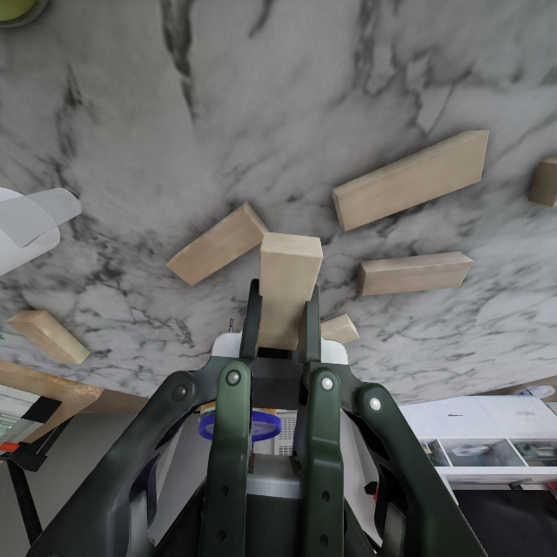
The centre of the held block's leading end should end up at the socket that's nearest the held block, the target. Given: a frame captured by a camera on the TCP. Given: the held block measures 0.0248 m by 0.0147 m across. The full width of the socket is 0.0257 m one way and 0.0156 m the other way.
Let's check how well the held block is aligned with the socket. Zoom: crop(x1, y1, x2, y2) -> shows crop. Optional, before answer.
crop(170, 170, 390, 390)
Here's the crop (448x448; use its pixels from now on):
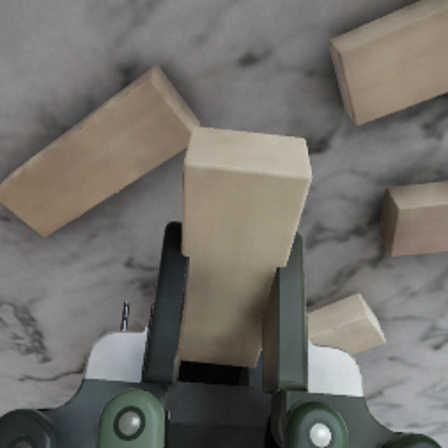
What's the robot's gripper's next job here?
Tilt the held block's back end 6° away from the camera, pivoting on its leading end. Twist it 2° counterclockwise, as seen from its back end. Shift the held block 2 mm left and 3 mm toward the camera. Then push it straight in.
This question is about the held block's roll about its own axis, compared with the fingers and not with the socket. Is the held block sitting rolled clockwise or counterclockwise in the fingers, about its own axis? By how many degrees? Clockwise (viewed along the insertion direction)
clockwise, 2°
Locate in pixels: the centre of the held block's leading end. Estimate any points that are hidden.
[219, 344]
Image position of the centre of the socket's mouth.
[210, 362]
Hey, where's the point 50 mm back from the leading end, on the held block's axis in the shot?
[235, 238]
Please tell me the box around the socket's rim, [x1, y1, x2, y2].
[169, 339, 249, 386]
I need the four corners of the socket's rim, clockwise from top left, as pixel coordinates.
[175, 339], [247, 345], [249, 386], [169, 380]
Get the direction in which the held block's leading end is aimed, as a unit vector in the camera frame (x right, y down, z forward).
[-0.08, 0.74, 0.67]
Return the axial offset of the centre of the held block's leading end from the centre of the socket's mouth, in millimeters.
7 mm
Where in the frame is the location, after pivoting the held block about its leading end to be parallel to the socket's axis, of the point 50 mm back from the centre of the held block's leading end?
[239, 225]
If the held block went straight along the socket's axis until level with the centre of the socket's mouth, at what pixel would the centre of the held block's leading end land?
[217, 356]
